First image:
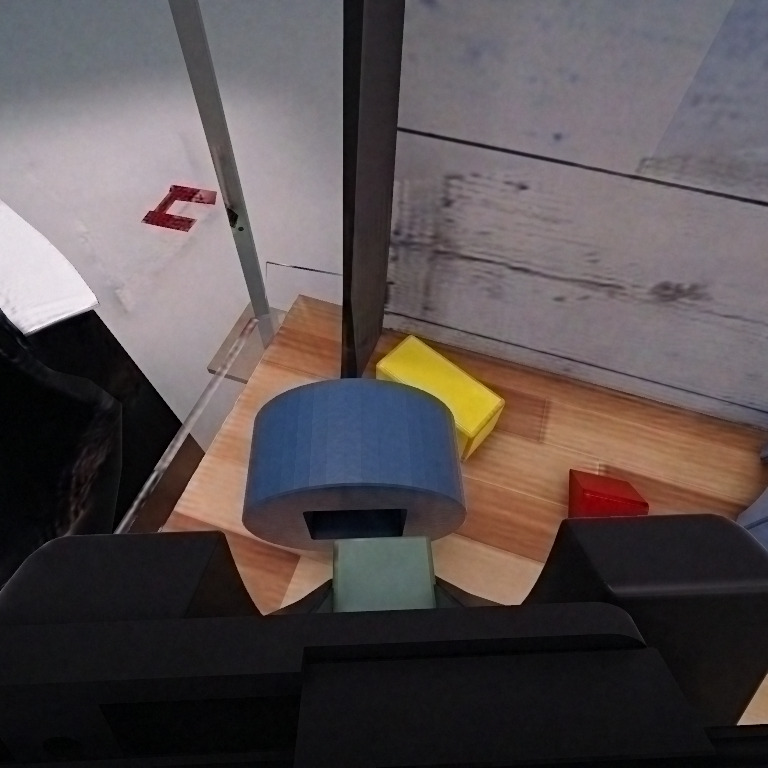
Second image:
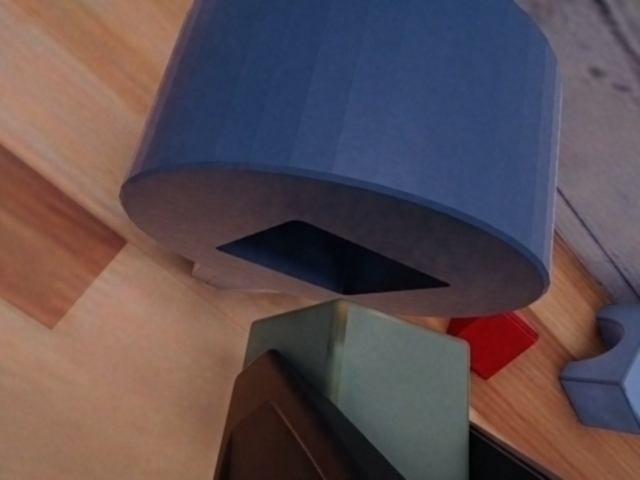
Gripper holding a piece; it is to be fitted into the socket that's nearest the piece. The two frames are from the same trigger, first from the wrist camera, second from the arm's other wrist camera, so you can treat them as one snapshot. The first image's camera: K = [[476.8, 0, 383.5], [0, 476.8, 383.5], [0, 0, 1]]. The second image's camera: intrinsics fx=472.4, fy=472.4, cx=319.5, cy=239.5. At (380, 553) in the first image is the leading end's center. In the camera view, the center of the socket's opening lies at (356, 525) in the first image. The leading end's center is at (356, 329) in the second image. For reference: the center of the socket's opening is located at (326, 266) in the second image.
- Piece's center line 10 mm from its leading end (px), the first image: (382, 584)
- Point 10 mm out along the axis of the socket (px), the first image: (356, 555)
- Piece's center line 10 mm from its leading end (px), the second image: (349, 384)
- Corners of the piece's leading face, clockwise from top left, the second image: (249, 318), (339, 293), (473, 340), (366, 352)
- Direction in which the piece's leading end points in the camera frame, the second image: [0.14, -0.91, 0.40]
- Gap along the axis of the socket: 9.9 mm
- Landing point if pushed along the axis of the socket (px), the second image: (365, 278)
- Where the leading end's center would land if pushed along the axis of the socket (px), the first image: (380, 523)
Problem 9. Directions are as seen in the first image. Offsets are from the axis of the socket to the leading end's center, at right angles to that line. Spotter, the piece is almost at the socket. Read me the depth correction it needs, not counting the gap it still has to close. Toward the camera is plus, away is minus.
-1.9 mm
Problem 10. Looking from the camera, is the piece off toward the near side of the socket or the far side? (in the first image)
Near side
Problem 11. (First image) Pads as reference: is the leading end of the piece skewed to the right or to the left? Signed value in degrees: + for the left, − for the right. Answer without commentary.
0
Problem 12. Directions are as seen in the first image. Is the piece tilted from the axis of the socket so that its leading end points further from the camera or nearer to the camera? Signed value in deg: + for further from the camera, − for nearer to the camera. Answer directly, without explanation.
7
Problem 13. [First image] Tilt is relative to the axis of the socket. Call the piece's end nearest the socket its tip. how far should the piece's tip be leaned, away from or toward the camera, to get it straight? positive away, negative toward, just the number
-7°
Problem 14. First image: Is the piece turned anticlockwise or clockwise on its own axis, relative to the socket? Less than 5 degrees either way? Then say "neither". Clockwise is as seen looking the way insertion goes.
neither
